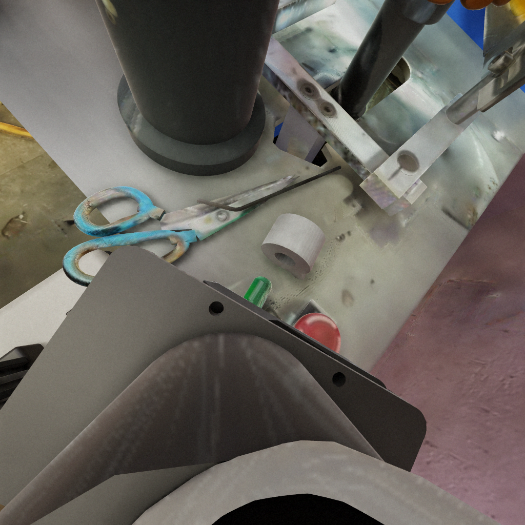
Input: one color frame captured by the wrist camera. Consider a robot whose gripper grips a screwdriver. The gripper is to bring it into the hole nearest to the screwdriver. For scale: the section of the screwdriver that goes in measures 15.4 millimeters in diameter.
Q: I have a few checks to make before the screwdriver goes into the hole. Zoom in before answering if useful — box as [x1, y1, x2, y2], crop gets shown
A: [230, 230, 330, 330]
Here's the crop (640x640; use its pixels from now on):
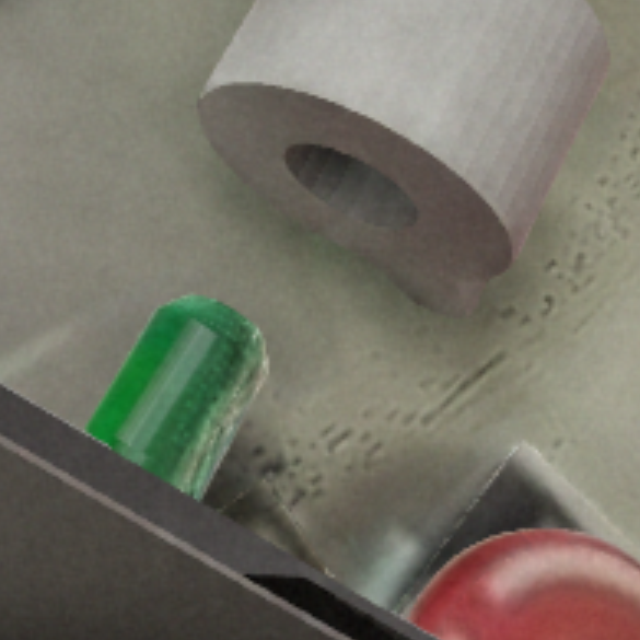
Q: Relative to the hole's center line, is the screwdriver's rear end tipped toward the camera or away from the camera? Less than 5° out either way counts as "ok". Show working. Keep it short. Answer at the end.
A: If it were straight, the screwdriver would be seen about 75° from end-on
It's seen about 76° from end-on
Its rear end leans 76 - 75 = 1° away from the camera, so its leading end points toward the camera
Answer: ok
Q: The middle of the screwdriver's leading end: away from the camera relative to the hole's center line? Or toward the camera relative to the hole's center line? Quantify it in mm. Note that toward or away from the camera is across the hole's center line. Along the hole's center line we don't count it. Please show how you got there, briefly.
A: Leading end at (227, 312), hole at (350, 187)
Gap along the axis ≈ 22.0 mm
Pushed straight in, it lands at (312, 159)
Its miss has a component of 6.4 px toward the camera
Scale that way ≈ 2.97 px/mm
Offset = 6.4 / 2.97 = 2.2 mm
Answer: 2.2 mm toward
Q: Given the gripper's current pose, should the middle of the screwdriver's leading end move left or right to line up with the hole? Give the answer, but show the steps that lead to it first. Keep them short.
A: Leading end at (227, 312), hole at (350, 187)
Gap along the axis ≈ 22.0 mm
Pushed straight in, it lands at (312, 159)
Its miss has a component of 47.0 px left
Scale that way ≈ 8.15 px/mm
Offset = 47.0 / 8.15 = 5.8 mm
Answer: right
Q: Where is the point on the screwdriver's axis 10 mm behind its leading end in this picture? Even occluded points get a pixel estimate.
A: (186, 385)
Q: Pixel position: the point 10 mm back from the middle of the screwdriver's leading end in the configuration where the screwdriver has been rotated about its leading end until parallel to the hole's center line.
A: (186, 385)
